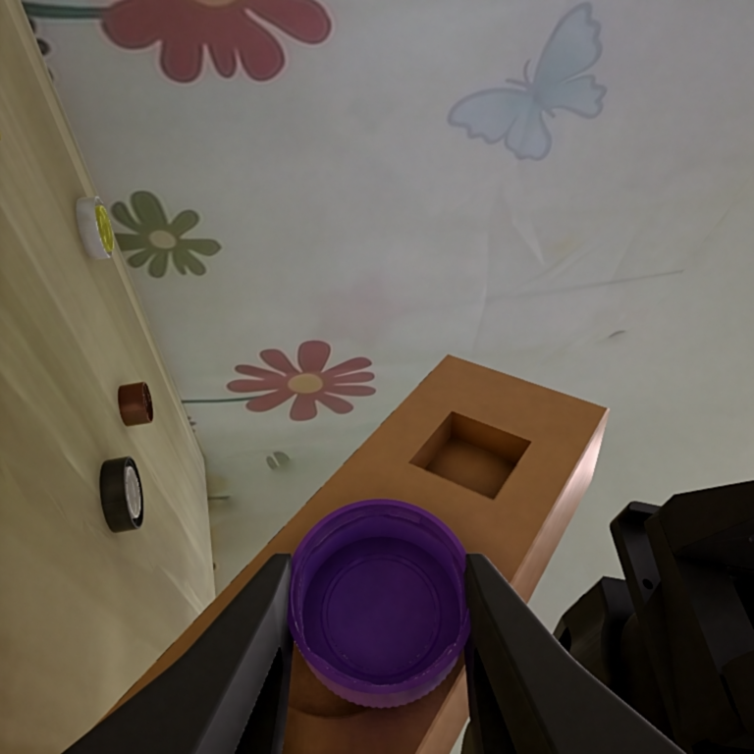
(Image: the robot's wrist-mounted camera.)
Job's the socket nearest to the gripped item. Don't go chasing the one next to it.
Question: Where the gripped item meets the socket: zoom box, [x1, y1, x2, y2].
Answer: [140, 294, 600, 754]
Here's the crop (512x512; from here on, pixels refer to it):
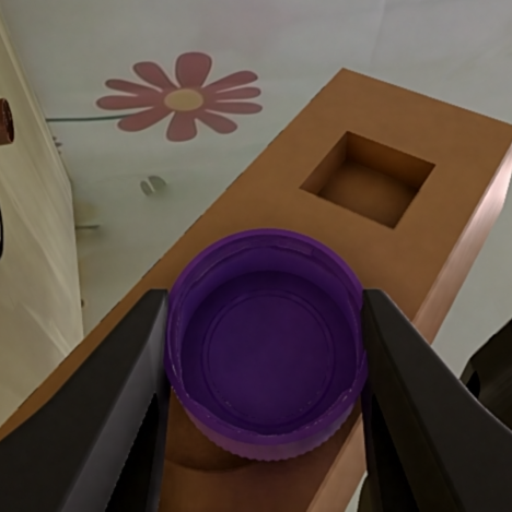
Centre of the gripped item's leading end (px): (268, 356)
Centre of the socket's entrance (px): (219, 374)
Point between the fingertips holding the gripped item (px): (265, 318)
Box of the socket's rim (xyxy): [124, 295, 313, 471]
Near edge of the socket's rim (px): (224, 471)
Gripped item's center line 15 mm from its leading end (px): (267, 330)
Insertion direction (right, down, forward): [0.03, 0.79, 0.61]
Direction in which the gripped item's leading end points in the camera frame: [0.02, 0.57, 0.82]
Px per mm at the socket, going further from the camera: 5.1
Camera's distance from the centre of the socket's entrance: 13.8 cm
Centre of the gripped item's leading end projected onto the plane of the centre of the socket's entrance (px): (270, 394)
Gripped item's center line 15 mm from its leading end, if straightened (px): (266, 301)

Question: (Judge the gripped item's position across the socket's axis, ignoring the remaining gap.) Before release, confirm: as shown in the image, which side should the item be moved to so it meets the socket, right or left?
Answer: Left

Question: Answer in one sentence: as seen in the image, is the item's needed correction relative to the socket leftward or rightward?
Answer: Its needed correction is leftward.

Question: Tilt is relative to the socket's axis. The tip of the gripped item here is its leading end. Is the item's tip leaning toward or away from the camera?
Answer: It's leaning away from the camera.

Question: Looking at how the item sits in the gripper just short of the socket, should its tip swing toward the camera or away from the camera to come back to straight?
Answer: Its tip should swing 18° toward the camera.

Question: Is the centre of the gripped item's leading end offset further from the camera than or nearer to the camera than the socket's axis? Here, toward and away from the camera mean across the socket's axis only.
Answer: Nearer

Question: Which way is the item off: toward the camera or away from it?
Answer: Toward the camera, 4.8 mm.
